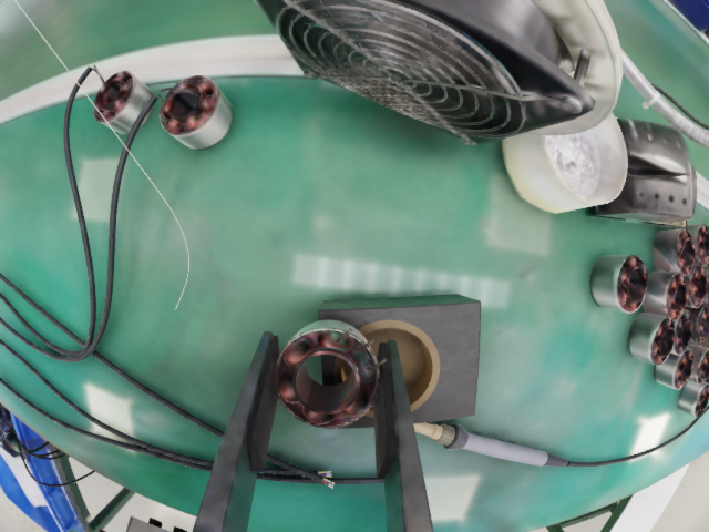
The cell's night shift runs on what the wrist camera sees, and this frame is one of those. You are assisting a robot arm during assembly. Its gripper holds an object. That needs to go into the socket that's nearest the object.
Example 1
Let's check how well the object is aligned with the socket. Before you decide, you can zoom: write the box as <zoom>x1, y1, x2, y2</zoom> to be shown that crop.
<zoom>130, 162, 500, 532</zoom>
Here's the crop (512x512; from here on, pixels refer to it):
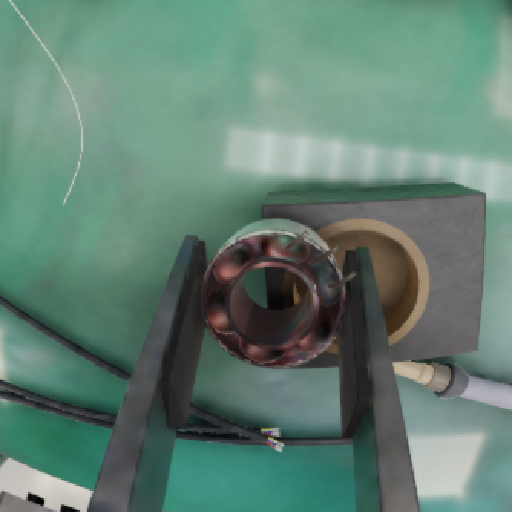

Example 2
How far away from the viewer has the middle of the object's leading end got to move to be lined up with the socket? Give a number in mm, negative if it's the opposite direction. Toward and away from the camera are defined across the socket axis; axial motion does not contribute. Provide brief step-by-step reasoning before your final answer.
Leading end at (276, 277), socket at (357, 291)
Gap along the axis ≈ 3.7 mm
Pushed straight in, it lands at (276, 274)
Its miss has a component of 24.6 px toward the viewer
Scale that way ≈ 2.41 px/mm
Offset = 24.6 / 2.41 = 10.2 mm
Answer: 10.2

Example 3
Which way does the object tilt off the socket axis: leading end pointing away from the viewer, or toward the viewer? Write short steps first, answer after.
If it were straight, the object would be seen about 19° from end-on
It's seen about 14° from end-on
Its tail end leans 19 - 14 = 5° toward the viewer, so its leading end points away from the viewer
Answer: away

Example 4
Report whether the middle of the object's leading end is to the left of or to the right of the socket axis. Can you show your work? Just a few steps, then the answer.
Leading end at (276, 277), socket at (357, 291)
Gap along the axis ≈ 3.7 mm
Pushed straight in, it lands at (276, 274)
Its miss has a component of 78.6 px to the left
Scale that way ≈ 2.61 px/mm
Offset = 78.6 / 2.61 = 30.1 mm
Answer: left

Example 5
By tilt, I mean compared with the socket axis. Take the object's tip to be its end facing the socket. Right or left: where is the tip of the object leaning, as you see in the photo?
left
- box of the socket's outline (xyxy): [293, 230, 419, 346]
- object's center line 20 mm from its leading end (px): (274, 291)
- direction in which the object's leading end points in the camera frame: [-0.04, 0.08, 1.00]
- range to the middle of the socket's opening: 16.9 cm
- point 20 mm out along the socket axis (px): (364, 311)
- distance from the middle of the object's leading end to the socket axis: 31.8 mm
